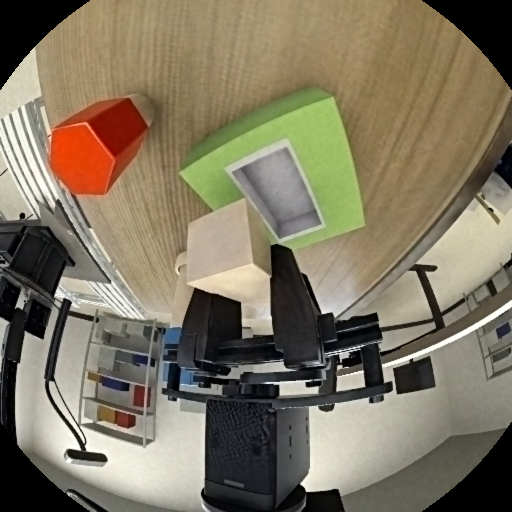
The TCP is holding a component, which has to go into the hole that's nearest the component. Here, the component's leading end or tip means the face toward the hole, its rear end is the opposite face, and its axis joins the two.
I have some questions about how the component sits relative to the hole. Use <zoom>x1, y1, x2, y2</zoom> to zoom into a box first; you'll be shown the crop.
<zoom>90, 90, 370, 370</zoom>
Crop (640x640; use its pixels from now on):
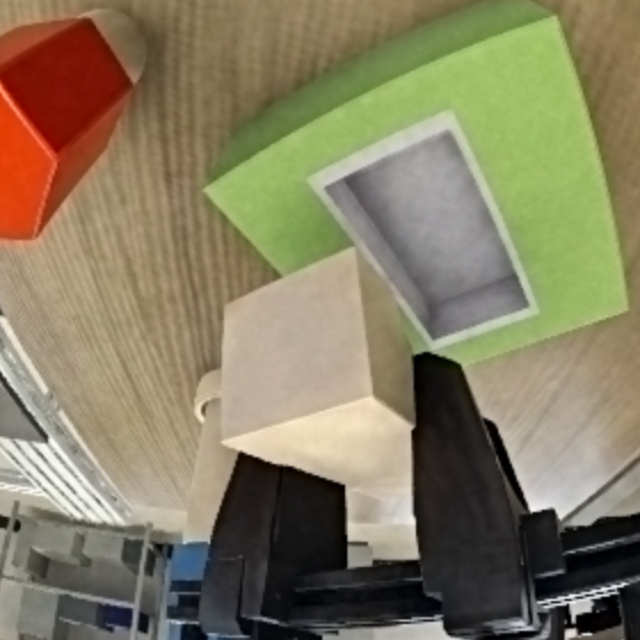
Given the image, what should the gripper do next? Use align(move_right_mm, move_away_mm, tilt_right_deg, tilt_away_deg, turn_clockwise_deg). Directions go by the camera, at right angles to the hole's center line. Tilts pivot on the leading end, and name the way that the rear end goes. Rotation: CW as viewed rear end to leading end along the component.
align(21.4, 2.8, -4, -10, -1)
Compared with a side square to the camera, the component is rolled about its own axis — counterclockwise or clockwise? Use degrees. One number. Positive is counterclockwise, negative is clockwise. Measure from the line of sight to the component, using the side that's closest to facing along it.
+24.8
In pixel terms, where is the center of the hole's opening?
(440, 252)
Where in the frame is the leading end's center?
(364, 346)
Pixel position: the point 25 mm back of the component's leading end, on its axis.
(375, 449)
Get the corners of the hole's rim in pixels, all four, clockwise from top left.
(322, 187), (449, 128), (530, 306), (433, 340)
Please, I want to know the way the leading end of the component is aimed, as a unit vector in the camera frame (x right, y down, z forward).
[-0.11, -0.89, 0.44]
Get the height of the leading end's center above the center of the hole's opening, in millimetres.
35 mm
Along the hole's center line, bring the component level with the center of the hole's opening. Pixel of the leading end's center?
(364, 251)
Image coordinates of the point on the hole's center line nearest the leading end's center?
(457, 346)
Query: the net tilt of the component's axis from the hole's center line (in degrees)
11.1 deg
